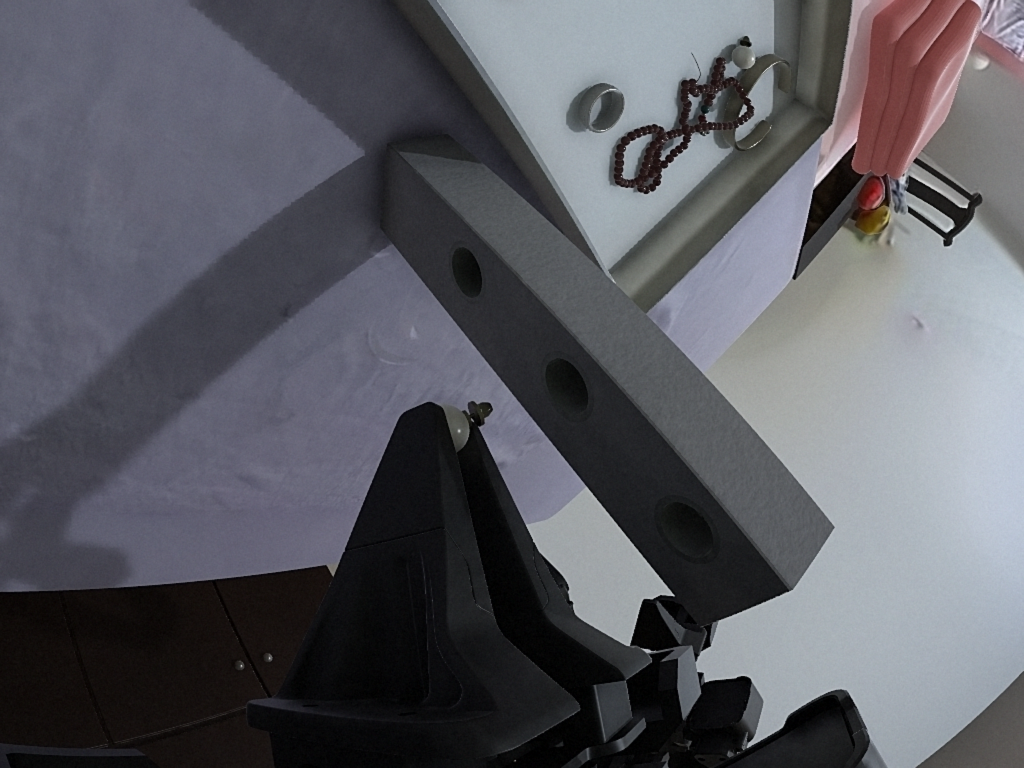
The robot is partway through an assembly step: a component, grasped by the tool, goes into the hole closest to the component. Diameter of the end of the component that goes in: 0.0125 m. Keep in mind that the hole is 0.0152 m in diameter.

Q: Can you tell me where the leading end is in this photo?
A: (491, 406)
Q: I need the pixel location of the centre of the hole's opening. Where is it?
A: (565, 387)
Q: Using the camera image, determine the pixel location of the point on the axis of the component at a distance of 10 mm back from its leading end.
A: (457, 423)
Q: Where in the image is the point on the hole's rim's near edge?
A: (583, 379)
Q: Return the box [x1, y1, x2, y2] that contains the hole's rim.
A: [545, 358, 588, 415]
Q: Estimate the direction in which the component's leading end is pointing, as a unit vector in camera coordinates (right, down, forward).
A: [0.83, -0.40, 0.38]
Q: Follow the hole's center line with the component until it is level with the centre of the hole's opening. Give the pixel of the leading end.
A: (530, 387)
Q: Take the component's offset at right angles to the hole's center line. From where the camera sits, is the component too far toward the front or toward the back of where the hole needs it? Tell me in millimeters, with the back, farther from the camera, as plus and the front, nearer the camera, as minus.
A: +14.4 mm
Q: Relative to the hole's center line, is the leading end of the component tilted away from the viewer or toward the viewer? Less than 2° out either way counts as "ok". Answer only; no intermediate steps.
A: toward
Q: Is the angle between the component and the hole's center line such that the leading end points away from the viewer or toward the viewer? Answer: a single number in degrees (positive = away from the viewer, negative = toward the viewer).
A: -8
